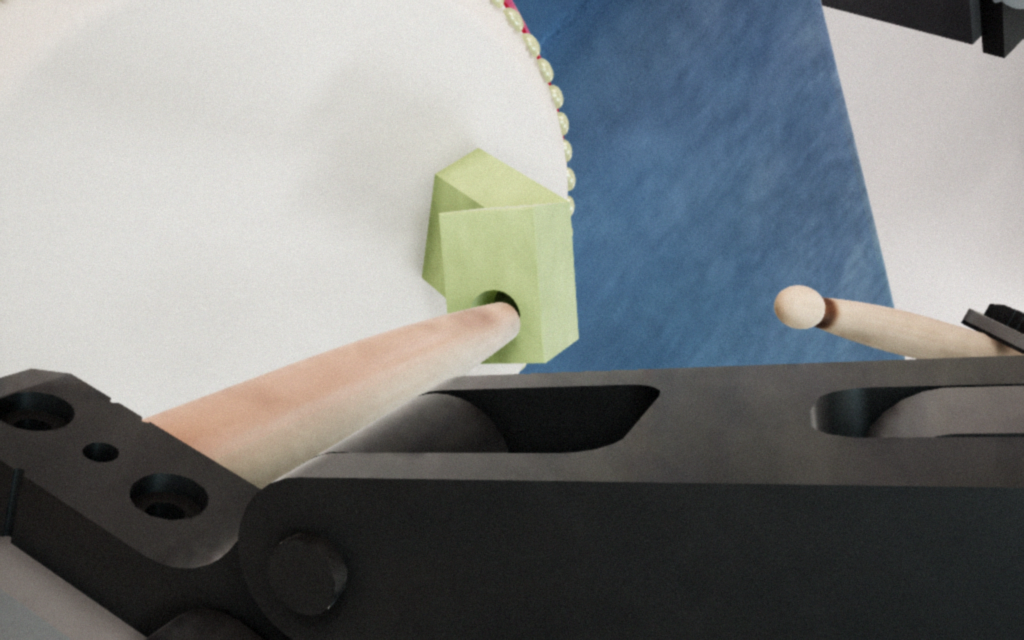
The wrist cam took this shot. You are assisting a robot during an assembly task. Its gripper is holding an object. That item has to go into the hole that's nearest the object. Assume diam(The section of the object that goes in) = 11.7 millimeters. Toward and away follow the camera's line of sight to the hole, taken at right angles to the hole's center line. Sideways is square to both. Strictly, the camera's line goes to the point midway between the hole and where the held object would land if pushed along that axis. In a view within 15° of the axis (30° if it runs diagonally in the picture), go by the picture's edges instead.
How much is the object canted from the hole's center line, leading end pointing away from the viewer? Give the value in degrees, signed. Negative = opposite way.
-6.5

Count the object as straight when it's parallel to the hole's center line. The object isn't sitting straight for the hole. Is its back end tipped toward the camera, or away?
Away
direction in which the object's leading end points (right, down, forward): [0.41, -0.19, 0.89]

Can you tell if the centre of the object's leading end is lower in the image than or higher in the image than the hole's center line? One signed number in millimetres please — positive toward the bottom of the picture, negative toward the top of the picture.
+1.9

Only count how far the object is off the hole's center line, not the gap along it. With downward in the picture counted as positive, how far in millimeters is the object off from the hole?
+1.9 mm
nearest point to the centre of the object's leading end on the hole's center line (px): (491, 318)

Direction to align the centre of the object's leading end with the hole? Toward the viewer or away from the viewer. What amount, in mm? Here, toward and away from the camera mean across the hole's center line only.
away, 2.7 mm

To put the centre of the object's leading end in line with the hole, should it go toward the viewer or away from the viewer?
away
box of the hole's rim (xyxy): [469, 290, 520, 343]
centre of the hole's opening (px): (494, 316)
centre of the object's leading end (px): (504, 320)
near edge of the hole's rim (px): (517, 305)
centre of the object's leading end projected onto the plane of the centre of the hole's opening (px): (507, 319)
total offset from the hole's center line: 3.3 mm
